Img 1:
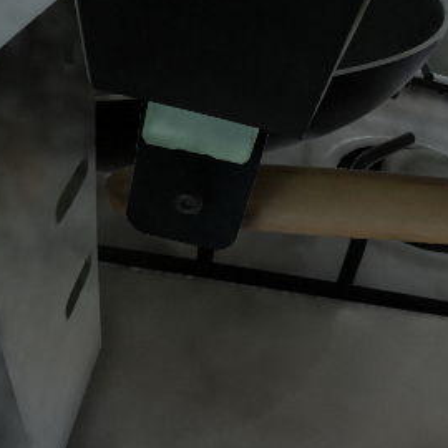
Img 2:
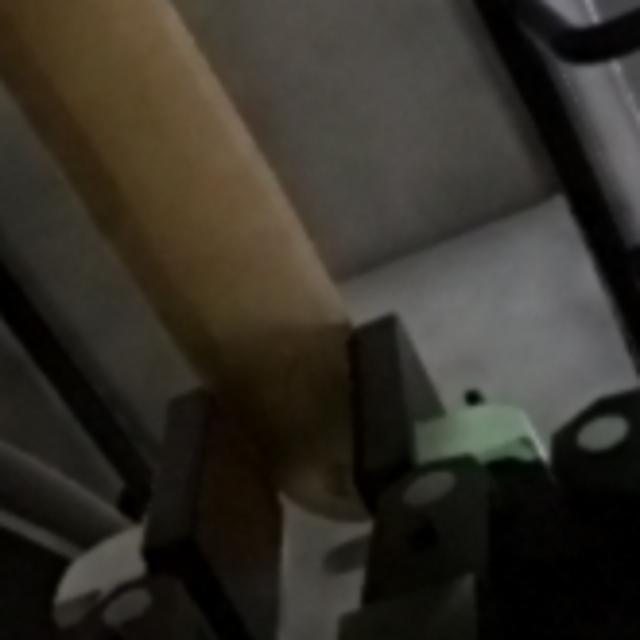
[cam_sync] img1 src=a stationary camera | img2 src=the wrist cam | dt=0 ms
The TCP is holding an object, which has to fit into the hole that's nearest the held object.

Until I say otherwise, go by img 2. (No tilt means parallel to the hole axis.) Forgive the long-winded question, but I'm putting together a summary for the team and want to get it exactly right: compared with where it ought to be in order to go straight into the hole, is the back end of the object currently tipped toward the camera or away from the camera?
Toward

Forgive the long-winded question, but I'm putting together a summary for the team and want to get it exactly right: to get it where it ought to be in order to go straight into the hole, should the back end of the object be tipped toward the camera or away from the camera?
Away

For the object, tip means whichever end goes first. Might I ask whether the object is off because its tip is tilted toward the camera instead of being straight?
No

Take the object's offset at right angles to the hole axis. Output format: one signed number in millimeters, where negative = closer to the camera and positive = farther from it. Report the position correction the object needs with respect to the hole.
2

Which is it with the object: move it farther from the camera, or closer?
Move it farther from the camera, 2 mm.

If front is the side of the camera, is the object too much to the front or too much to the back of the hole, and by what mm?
Too much to the front, 2 mm.
